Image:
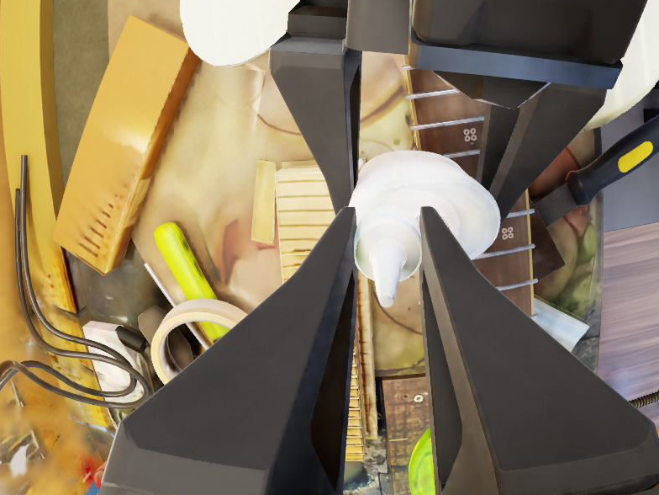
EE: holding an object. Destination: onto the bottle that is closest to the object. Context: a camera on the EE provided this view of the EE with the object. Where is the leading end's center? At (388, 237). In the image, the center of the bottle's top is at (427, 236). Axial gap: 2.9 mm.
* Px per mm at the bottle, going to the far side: 3.8
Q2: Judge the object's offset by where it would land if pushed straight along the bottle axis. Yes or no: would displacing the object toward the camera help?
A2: No
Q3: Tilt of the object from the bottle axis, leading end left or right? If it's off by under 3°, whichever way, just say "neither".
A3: neither
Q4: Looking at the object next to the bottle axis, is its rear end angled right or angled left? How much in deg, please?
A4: 1° left
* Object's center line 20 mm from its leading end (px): (387, 268)
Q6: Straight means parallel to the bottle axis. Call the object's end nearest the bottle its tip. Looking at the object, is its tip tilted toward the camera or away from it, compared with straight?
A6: toward
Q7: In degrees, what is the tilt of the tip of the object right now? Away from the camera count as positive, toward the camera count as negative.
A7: -3°
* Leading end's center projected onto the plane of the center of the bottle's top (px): (388, 234)
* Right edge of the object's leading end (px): (421, 232)
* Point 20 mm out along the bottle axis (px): (434, 261)
